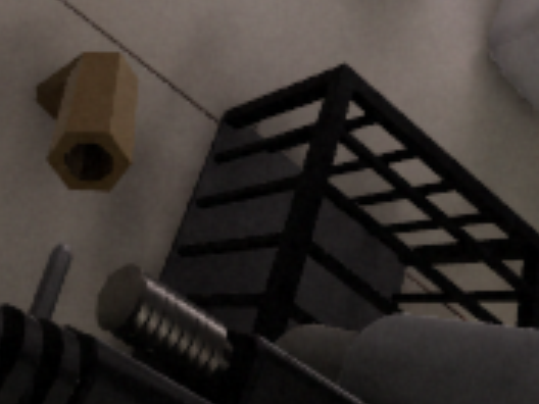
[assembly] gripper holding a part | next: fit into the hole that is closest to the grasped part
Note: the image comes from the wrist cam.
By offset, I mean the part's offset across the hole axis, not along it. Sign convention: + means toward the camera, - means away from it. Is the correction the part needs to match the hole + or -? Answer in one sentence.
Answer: The correction is +.
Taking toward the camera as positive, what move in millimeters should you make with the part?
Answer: 3.8 mm
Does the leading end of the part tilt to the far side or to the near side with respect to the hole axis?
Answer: near side
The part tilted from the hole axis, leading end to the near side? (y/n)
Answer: yes
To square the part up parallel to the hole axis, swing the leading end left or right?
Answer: left
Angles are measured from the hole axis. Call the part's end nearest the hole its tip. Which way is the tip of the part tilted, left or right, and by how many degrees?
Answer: Right, 8 degrees
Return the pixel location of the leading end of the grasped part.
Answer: (64, 246)
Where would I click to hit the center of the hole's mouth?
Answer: (88, 162)
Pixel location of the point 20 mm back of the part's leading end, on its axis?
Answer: (41, 309)
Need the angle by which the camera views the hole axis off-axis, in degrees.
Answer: 37°
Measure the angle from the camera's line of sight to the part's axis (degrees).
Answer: 59°
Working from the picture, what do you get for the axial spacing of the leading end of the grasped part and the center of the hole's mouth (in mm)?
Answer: 34.9 mm
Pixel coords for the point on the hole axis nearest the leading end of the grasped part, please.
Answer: (75, 238)
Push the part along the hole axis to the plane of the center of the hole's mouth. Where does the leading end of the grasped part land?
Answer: (79, 170)
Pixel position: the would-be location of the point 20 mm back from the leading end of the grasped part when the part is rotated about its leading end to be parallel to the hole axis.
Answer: (54, 302)
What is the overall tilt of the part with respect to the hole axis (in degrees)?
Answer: 15°
